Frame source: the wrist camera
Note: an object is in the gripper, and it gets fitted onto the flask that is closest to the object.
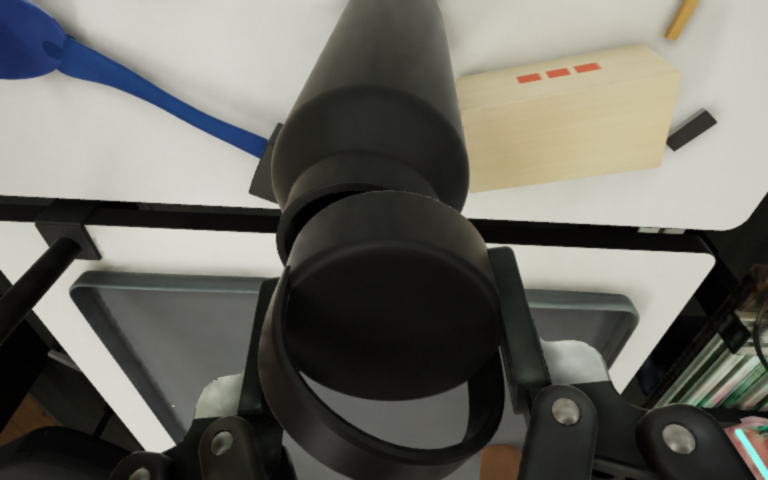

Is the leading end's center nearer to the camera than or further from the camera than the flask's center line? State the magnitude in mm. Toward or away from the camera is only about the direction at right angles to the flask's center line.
1.9 mm further
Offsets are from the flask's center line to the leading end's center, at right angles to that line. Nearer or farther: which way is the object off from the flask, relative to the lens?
Farther
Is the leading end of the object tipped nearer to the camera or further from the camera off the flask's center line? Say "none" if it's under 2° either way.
further
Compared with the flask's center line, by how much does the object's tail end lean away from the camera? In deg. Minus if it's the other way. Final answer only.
-4.5
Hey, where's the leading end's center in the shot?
(389, 276)
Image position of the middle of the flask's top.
(359, 253)
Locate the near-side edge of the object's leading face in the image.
(400, 189)
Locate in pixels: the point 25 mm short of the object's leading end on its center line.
(387, 341)
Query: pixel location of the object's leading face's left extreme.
(289, 267)
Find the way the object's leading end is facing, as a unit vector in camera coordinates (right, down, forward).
[0.03, -0.60, 0.80]
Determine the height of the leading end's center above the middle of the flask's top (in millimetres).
6.9
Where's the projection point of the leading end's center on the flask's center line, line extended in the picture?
(357, 268)
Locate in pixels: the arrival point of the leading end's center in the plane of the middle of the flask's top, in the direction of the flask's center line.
(390, 260)
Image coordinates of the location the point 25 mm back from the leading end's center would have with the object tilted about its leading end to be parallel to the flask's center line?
(385, 346)
